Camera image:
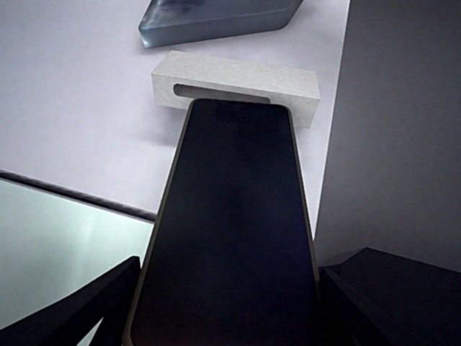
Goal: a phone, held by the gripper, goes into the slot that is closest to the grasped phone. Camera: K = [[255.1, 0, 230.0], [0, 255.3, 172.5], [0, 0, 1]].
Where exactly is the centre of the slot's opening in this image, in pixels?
(221,96)
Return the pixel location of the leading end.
(240,103)
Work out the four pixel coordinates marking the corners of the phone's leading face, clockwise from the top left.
(197,96), (284,103), (282,111), (197,103)
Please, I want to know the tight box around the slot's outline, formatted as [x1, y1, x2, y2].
[172, 82, 271, 110]
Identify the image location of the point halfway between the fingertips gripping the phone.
(229,274)
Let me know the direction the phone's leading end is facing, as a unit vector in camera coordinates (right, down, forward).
[0.06, -0.74, 0.67]
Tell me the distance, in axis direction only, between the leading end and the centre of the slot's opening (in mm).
8.4 mm
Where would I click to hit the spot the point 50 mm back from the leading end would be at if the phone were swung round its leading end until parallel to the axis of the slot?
(230,142)
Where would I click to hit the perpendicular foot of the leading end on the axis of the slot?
(219,101)
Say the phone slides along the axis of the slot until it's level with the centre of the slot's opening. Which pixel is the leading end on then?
(242,98)
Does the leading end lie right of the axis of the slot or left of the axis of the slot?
Right
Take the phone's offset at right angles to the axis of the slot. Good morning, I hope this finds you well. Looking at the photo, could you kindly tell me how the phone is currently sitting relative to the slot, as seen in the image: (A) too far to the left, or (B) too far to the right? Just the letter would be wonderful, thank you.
B
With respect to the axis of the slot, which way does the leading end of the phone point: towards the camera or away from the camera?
Towards
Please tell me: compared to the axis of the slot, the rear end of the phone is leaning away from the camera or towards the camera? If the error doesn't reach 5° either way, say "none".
none
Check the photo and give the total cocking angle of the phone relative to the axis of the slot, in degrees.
7°
